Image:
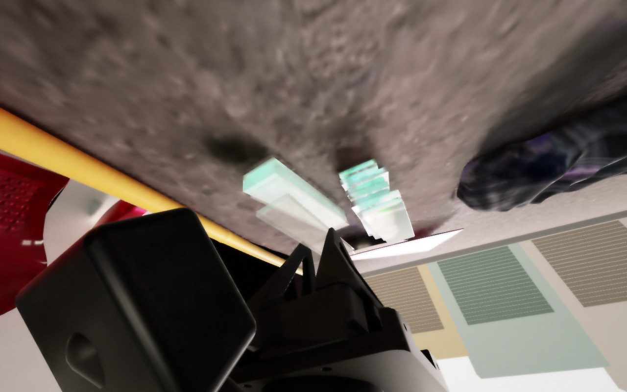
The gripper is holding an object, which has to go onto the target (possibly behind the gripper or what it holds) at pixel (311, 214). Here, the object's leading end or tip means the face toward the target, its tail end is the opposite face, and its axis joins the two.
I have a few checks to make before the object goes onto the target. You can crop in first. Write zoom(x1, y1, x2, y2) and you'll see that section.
zoom(220, 140, 390, 310)
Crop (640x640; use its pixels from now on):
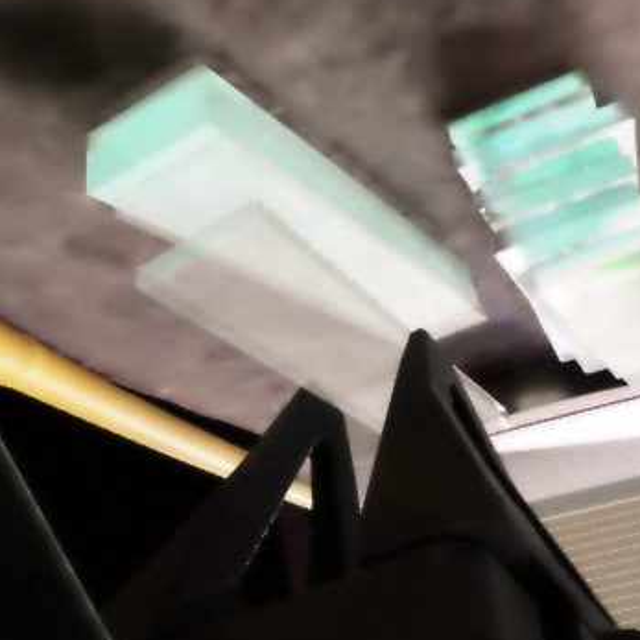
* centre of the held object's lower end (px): [359, 353]
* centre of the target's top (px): [345, 280]
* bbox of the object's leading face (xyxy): [135, 197, 507, 445]
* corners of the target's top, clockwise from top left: [110, 217], [230, 150], [489, 319], [407, 350]
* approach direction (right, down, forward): [-0.17, -0.84, 0.51]
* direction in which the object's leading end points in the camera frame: [-0.15, -0.72, 0.68]
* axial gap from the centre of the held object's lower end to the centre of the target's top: 16 mm
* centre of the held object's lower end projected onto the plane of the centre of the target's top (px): [348, 295]
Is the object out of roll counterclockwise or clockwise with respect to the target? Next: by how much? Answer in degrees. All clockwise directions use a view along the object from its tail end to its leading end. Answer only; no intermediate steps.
1° clockwise
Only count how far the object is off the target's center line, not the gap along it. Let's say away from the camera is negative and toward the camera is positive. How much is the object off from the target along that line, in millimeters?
-9 mm
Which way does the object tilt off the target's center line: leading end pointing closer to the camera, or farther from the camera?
farther
